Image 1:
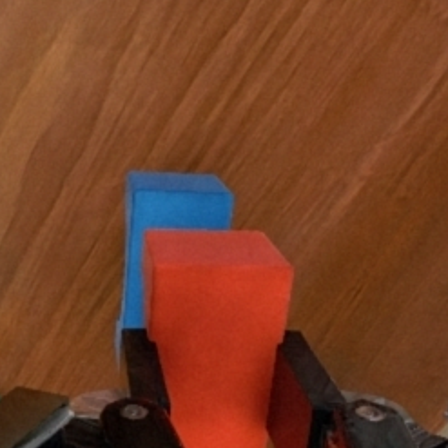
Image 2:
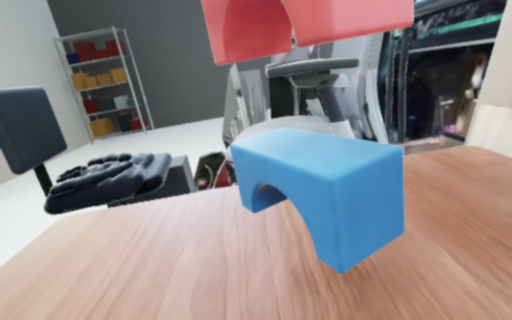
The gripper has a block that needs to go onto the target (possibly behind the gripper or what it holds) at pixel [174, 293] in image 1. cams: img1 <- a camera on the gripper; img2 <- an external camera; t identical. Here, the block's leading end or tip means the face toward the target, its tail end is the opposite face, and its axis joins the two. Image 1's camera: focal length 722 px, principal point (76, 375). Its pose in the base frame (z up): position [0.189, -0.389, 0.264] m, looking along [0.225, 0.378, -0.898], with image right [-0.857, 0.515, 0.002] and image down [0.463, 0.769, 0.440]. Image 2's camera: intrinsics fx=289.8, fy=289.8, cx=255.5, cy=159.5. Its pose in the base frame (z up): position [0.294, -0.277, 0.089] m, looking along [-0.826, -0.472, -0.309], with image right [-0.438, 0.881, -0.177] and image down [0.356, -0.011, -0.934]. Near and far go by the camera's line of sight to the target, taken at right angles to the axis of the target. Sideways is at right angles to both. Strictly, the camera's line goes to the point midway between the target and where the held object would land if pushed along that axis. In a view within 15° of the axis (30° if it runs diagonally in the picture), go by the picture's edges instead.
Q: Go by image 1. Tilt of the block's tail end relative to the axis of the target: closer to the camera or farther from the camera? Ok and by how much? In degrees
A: 0.0 degrees

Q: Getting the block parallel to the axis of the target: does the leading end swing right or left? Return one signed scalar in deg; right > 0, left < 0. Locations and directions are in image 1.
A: -0.7

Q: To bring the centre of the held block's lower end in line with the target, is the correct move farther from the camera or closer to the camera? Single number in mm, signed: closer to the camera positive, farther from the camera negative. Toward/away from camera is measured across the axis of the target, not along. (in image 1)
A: 3

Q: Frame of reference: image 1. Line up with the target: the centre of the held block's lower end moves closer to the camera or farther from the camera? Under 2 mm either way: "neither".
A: Closer
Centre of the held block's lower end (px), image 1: (192, 342)
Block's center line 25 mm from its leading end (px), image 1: (207, 385)
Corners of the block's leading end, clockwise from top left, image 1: (143, 227), (264, 229), (235, 441), (130, 439)
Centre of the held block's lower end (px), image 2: (294, 50)
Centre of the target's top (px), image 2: (299, 144)
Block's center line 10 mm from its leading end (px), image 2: (289, 15)
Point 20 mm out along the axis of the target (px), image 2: (292, 86)
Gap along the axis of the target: 31 mm
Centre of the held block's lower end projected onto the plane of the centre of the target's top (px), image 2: (306, 144)
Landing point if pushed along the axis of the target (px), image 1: (177, 300)

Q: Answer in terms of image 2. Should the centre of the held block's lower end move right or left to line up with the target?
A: Left

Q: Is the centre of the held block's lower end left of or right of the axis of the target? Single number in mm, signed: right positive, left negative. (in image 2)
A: 2
